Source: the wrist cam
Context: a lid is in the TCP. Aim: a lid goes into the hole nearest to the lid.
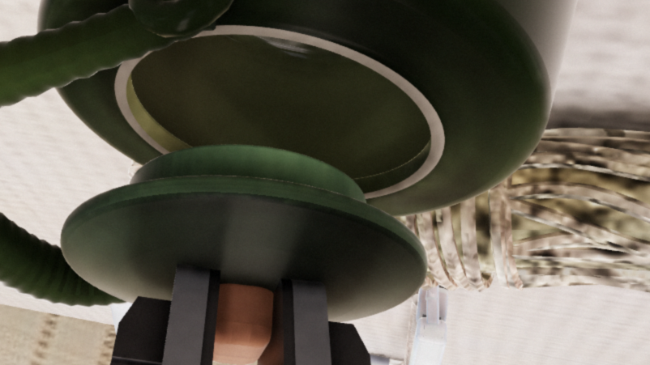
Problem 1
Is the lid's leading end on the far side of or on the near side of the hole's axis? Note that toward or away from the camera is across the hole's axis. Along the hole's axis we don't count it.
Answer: Far side
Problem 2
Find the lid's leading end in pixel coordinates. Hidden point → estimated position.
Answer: (246, 202)
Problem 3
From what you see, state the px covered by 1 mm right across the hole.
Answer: 5.8
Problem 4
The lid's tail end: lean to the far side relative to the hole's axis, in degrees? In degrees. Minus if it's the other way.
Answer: -2.9
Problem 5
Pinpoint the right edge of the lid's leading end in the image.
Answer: (363, 215)
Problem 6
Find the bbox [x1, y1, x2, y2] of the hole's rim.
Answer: [126, 34, 431, 197]
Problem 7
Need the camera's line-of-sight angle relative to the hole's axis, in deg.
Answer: 61.2
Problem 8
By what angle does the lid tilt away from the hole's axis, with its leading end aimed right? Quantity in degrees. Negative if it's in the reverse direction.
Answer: -7.6
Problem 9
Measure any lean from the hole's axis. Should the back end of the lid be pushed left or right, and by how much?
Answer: Left, 7.6°
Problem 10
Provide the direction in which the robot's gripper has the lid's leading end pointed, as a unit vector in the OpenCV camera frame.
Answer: [0.08, -0.87, 0.49]
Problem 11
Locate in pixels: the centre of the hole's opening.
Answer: (273, 129)
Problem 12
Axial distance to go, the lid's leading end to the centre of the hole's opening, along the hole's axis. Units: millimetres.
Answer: 10 mm
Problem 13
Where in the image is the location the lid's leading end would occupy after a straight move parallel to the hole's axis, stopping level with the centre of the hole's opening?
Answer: (257, 153)
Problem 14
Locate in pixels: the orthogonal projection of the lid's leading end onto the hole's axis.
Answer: (262, 182)
